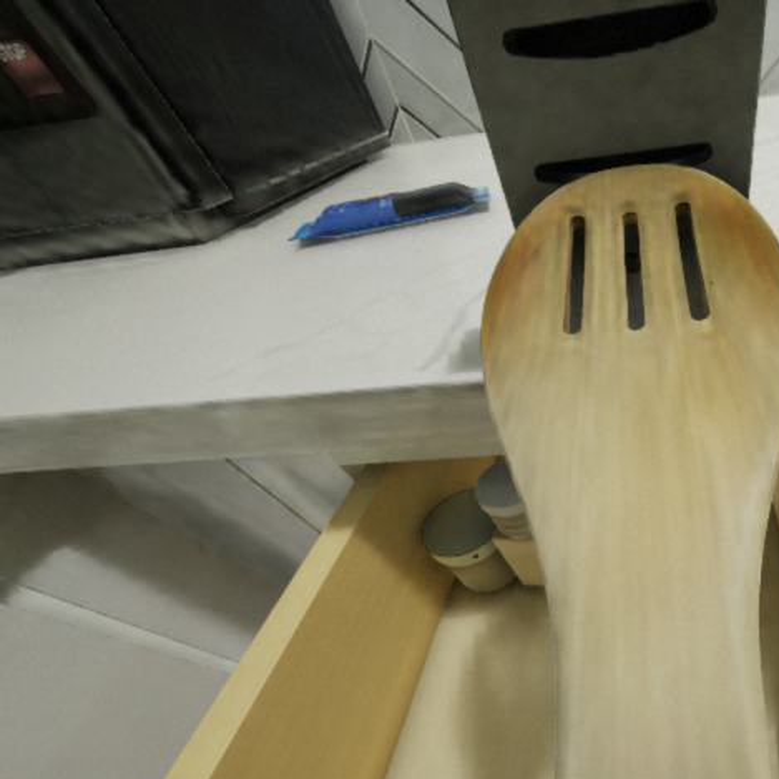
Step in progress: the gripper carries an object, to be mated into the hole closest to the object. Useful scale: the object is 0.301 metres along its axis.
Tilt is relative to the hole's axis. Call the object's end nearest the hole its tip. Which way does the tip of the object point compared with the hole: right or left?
Left
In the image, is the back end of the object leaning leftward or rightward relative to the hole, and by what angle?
Rightward, 3°
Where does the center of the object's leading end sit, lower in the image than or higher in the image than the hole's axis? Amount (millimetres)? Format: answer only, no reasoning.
0 mm
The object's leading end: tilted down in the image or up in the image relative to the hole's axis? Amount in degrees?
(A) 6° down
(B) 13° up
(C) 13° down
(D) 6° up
B
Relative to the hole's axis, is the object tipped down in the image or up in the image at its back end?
down
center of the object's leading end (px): [628, 169]
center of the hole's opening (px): [622, 168]
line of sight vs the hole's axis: 11°
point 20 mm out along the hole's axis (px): [619, 188]
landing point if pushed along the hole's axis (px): [628, 168]
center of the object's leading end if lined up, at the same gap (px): [622, 169]
